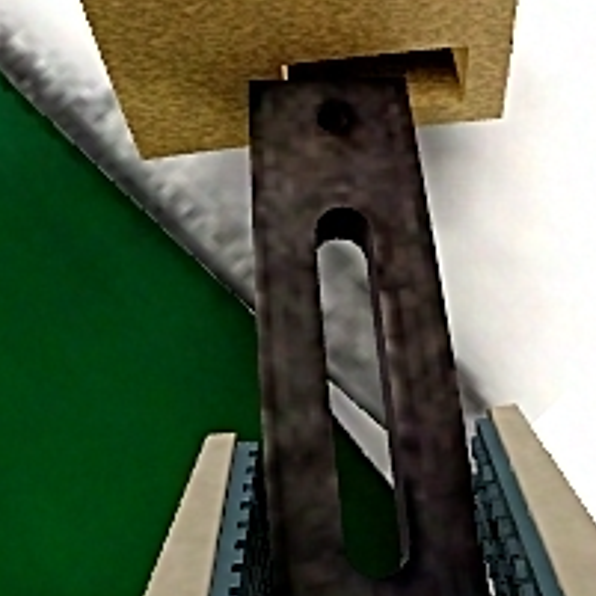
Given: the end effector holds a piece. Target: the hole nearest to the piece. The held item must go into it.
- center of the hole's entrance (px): [377, 83]
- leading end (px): [326, 96]
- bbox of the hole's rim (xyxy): [281, 45, 468, 120]
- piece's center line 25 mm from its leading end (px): [336, 201]
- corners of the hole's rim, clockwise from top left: [281, 65], [468, 45], [464, 101], [290, 120]
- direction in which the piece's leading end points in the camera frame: [-0.10, -0.86, 0.50]
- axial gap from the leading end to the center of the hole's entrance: 1.6 mm
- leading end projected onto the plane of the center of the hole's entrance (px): [325, 90]
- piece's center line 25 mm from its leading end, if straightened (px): [337, 199]
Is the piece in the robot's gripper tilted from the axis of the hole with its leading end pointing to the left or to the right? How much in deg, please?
1° right
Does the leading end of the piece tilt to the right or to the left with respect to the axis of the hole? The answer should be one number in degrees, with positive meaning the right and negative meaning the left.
+1
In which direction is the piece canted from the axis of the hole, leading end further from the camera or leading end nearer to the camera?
nearer
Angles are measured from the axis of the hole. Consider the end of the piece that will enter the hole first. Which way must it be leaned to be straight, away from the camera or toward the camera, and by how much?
Away from the camera, 2°
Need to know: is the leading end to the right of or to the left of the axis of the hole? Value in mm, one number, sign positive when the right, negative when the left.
-10.2
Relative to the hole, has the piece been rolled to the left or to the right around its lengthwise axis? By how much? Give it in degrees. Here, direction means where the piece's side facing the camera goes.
7° right
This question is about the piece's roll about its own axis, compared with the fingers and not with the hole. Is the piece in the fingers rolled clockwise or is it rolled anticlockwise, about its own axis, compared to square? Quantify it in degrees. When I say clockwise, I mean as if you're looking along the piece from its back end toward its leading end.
6° clockwise
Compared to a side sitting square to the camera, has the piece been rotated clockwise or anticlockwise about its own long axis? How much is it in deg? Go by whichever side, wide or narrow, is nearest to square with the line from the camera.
6° clockwise
